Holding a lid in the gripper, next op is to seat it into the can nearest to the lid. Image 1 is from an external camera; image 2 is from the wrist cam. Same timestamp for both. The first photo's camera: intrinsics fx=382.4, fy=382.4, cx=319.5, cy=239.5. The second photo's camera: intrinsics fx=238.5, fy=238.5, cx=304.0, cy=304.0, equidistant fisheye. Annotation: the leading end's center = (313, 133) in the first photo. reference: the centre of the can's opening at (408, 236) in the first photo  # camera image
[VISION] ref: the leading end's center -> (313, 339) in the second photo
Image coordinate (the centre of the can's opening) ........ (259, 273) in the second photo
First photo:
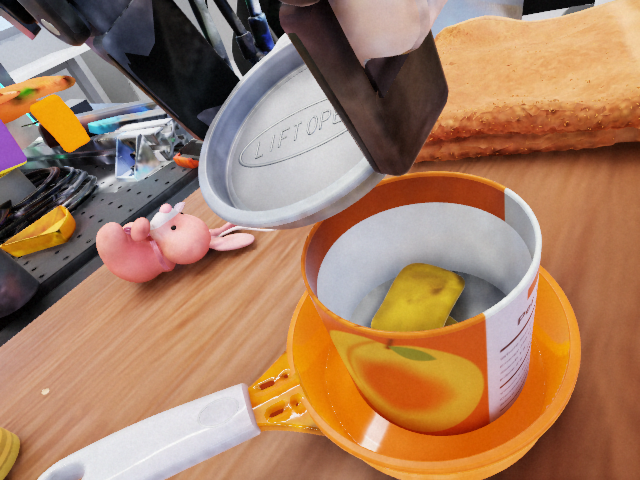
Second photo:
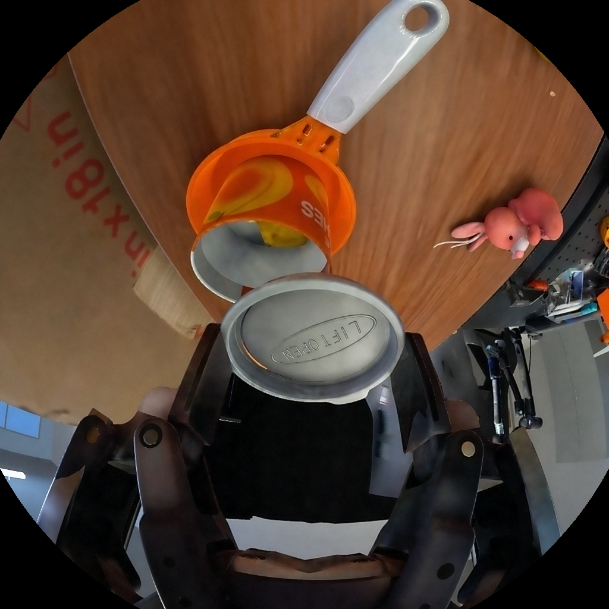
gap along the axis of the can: 30 mm
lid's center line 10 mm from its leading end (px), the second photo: (312, 360)
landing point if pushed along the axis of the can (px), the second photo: (314, 275)

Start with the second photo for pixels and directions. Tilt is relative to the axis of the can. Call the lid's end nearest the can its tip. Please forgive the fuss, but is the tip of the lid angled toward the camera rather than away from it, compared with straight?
No

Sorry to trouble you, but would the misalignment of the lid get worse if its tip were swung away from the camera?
Yes
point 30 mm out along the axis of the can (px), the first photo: (388, 141)

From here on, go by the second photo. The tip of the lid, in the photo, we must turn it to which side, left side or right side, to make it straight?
left

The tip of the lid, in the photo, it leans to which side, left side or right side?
right
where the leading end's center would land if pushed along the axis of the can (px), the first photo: (342, 217)

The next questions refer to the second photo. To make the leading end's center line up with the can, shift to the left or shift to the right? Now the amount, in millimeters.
24 mm left
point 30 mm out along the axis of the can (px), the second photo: (249, 336)
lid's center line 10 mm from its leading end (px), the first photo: (293, 106)

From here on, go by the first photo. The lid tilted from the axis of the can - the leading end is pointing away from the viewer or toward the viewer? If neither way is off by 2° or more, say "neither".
away

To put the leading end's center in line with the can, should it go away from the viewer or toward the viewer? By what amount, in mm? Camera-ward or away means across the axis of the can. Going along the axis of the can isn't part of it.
17 mm toward

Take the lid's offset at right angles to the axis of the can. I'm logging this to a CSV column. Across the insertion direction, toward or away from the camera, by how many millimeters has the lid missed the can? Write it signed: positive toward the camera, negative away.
-17
